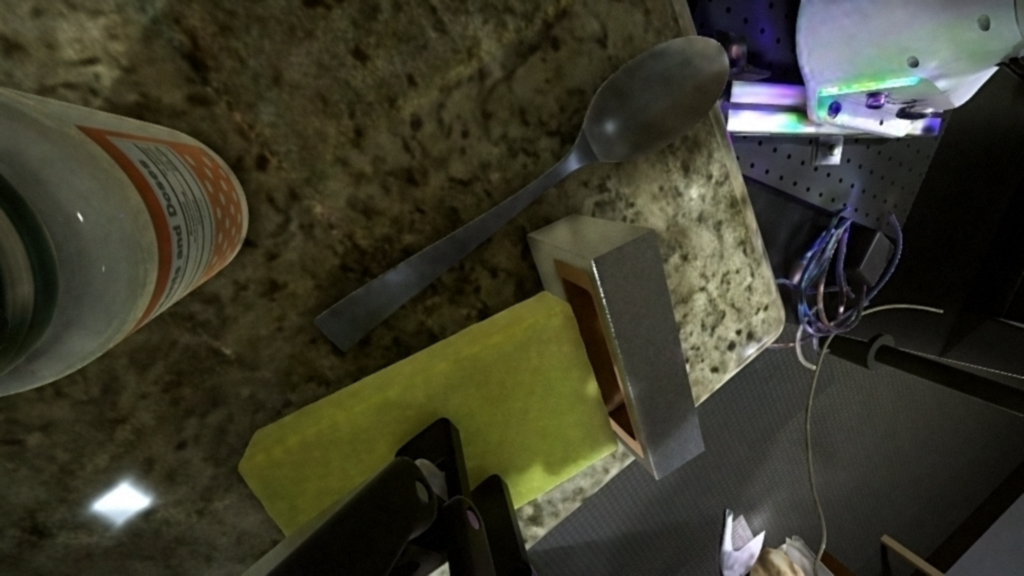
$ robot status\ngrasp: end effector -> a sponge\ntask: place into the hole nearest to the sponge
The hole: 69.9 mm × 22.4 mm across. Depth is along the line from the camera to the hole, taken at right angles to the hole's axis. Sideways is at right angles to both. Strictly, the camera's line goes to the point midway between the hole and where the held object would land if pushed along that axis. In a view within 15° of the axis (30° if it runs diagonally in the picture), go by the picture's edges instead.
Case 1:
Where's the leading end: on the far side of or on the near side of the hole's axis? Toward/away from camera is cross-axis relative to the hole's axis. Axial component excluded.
far side

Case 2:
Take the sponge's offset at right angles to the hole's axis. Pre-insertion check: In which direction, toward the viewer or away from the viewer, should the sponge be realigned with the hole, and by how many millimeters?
Toward the viewer, 3.9 mm

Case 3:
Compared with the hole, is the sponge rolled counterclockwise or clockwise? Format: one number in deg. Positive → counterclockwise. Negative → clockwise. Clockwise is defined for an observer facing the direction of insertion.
+3

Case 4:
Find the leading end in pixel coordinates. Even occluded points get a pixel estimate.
(585, 369)

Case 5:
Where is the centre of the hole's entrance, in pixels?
(599, 361)

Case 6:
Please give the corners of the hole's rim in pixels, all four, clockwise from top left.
(561, 276), (590, 291), (637, 443), (606, 414)

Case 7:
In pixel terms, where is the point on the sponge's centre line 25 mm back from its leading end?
(530, 399)

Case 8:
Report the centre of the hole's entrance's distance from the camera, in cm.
17.0 cm

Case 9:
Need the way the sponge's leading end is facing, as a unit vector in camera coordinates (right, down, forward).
[0.88, -0.42, 0.21]

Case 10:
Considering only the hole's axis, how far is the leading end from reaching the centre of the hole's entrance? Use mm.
5.5 mm

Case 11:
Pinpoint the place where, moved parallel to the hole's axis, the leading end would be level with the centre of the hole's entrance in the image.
(597, 362)

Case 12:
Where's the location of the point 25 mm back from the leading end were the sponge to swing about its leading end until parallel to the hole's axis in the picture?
(530, 399)

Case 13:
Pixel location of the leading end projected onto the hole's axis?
(587, 367)
